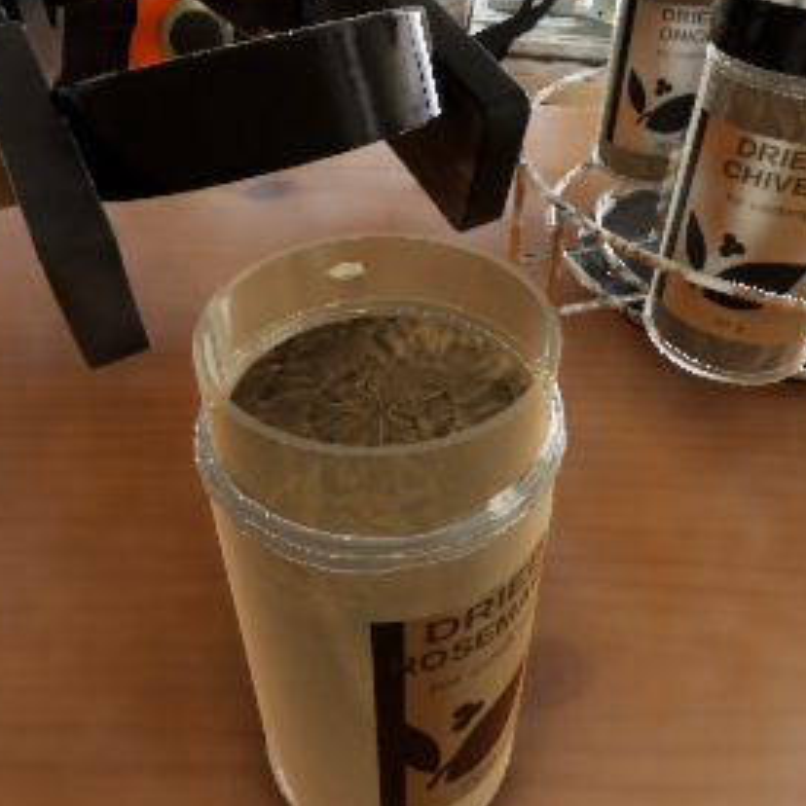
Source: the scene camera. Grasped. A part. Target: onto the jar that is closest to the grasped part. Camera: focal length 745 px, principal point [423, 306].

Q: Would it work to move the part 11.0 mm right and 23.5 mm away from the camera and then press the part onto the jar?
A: Not yet. That move goes the wrong way. Tilt the part's top 11 deg right and 16 deg towards the camera, pivoting on its lower end. Move the part 11.0 mm right and 23.5 mm towards the camera. Then push it straight on.
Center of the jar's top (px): [379, 322]
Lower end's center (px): [270, 148]
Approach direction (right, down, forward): [-0.01, 0.82, 0.58]
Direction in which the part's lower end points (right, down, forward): [0.21, 0.91, 0.35]
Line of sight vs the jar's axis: 54 deg
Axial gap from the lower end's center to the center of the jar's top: 11.2 mm
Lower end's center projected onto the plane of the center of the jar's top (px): [279, 226]
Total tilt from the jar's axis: 19 deg
